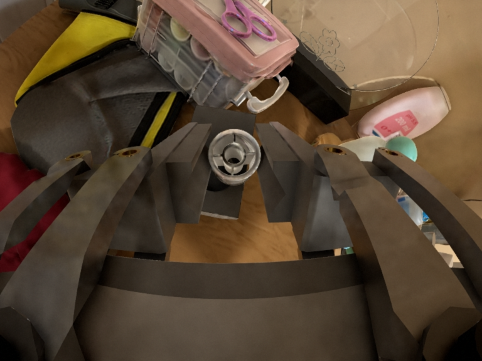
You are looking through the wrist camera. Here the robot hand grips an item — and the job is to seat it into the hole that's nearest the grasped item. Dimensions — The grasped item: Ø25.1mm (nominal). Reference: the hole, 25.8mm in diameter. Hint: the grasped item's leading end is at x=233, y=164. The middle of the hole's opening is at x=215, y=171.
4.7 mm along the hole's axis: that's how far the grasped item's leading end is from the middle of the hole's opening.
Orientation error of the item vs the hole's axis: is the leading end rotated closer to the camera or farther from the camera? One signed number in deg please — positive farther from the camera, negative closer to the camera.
8
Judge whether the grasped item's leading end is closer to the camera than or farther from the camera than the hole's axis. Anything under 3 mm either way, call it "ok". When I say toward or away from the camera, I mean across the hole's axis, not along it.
ok
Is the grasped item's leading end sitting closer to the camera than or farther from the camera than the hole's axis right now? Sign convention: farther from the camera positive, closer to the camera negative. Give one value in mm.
1.8
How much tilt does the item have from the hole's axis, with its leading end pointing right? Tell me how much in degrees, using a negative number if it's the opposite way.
1
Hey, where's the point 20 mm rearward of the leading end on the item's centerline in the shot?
x=233, y=159
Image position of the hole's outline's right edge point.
x=235, y=169
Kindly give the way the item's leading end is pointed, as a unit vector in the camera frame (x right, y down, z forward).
[-0.04, 0.07, 1.00]
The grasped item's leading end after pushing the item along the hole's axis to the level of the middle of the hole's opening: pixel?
x=233, y=166
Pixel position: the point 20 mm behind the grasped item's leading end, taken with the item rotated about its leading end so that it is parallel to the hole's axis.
x=234, y=153
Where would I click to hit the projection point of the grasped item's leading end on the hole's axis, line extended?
x=214, y=169
